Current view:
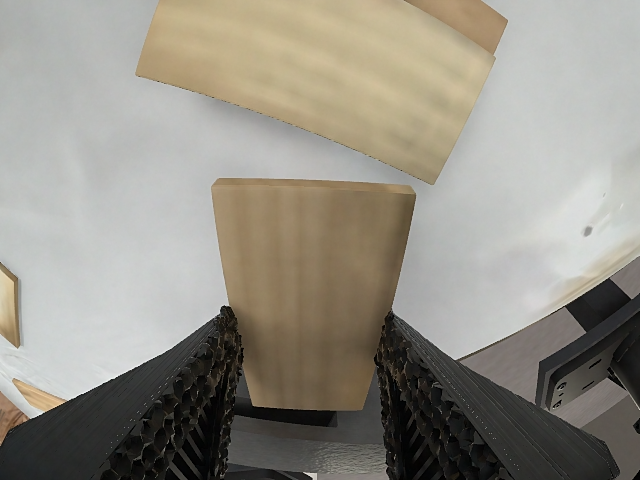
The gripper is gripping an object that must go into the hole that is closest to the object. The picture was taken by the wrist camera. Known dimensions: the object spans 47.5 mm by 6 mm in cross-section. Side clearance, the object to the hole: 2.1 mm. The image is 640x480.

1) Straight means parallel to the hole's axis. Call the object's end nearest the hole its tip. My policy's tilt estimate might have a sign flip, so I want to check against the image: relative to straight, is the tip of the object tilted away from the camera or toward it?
The tip is tilted away from the camera.
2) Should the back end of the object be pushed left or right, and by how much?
Right, 9.7°
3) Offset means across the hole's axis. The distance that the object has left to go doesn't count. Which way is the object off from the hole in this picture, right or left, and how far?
Right, 10 mm
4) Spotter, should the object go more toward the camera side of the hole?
Yes
